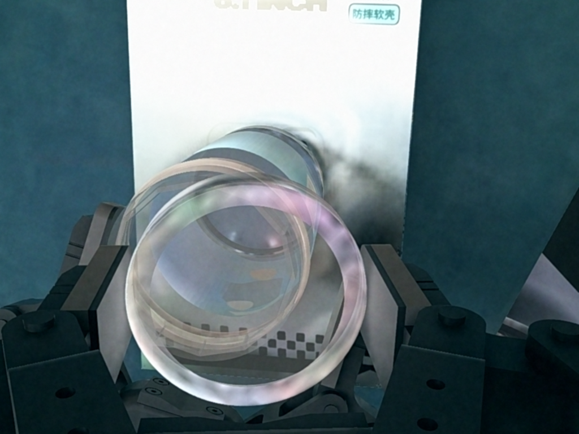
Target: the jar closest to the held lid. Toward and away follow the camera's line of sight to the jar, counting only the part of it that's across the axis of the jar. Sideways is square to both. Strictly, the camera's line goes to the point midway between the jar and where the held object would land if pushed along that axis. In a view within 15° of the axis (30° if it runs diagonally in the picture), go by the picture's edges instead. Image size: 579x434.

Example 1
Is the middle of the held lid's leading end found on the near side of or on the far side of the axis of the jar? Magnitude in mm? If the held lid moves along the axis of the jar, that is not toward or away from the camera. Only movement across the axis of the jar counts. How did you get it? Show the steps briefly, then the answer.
Leading end at (247, 283), jar at (201, 269)
Gap along the axis ≈ 9.7 mm
Pushed straight on, it lands at (253, 269)
Its miss has a component of 25.4 px to the near side
Scale that way ≈ 3.55 px/mm
Offset = 25.4 / 3.55 = 7.2 mm
Final answer: Near side, 7.2 mm
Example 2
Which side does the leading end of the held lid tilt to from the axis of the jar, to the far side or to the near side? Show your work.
Leading end at (247, 283)
10 mm back along its center line: (248, 298)
If it were straight, that would be at (240, 299)
The difference has a component of 4.0 px to the near side
At about 4.0 px/mm, that's 4.0 / 4.0 = 1.0 mm
Its rear end leans asin(1.0 / 10) = 6° that way, so its leading end points to the far side
Final answer: Far side
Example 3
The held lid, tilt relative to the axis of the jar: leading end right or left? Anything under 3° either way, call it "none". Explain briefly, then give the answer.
Leading end at (247, 283)
10 mm back along its center line: (248, 298)
If it were straight, that would be at (240, 299)
The difference has a component of 6.7 px right
At about 4.35 px/mm, that's 6.7 / 4.35 = 1.5 mm
Its rear end leans asin(1.5 / 10) = 9° that way, so its leading end points left
Final answer: Left
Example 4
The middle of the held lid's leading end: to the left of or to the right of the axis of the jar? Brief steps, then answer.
Leading end at (247, 283), jar at (201, 269)
Gap along the axis ≈ 9.7 mm
Pushed straight on, it lands at (253, 269)
Its miss has a component of 46.0 px right
Scale that way ≈ 3.83 px/mm
Offset = 46.0 / 3.83 = 12.0 mm
Final answer: Right
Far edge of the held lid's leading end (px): (196, 375)
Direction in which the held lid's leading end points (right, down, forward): [-0.09, -0.25, 0.96]
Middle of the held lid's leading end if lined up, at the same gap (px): (191, 282)
